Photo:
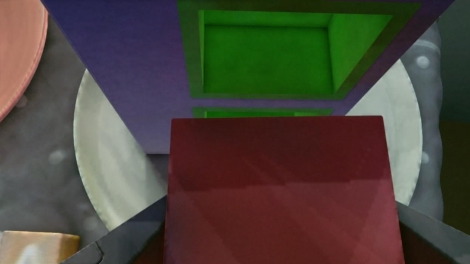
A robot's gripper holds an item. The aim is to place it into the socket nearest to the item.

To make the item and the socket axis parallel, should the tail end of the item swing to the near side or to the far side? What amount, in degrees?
2° to the far side
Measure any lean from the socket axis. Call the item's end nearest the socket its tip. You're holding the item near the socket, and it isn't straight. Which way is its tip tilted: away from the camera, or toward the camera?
away
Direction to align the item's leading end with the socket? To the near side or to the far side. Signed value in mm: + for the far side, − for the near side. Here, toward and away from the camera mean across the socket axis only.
0.7
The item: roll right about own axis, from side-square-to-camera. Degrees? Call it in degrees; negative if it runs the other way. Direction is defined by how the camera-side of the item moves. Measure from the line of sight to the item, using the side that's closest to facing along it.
4
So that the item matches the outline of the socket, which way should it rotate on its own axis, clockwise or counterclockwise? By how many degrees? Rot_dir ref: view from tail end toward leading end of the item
5° clockwise
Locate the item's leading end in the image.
(270, 148)
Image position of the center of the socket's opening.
(280, 61)
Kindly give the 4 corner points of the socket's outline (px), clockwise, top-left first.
(197, 9), (394, 14), (333, 94), (203, 93)
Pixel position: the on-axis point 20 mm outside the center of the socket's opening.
(283, 120)
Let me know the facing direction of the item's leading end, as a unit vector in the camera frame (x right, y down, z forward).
[0.00, -0.94, 0.33]
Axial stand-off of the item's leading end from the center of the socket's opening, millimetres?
28.6 mm
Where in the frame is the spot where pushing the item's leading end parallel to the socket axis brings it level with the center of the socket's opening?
(266, 61)
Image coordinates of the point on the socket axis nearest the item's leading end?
(284, 148)
